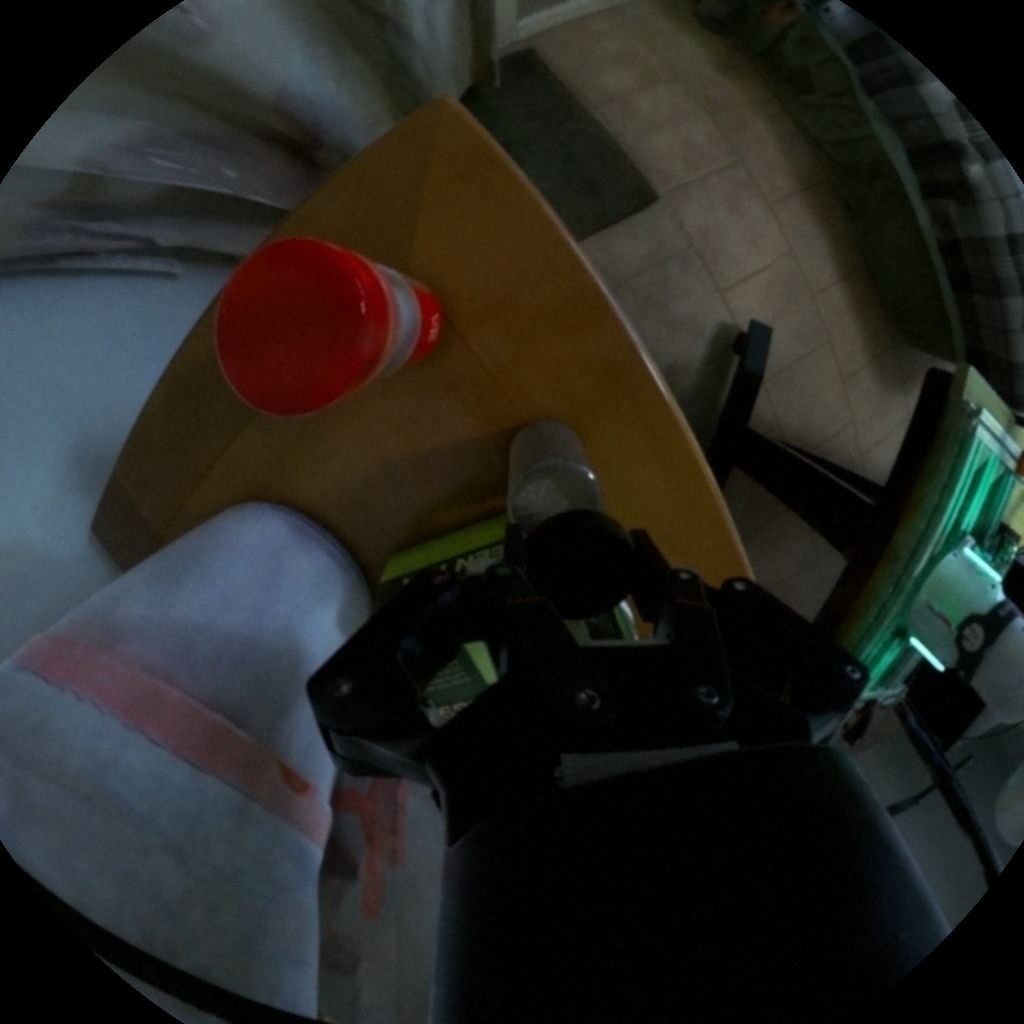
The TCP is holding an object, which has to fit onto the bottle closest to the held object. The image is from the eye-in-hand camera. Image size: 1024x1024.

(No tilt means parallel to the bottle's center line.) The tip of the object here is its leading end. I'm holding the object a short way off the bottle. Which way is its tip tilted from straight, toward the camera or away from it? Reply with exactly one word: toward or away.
toward
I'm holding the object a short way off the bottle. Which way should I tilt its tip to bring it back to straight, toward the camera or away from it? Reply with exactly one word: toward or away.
away
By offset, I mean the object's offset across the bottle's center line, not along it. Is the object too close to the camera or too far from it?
Too far
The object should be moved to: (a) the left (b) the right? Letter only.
a
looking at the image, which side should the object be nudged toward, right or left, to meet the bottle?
left
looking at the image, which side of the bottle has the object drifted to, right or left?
right
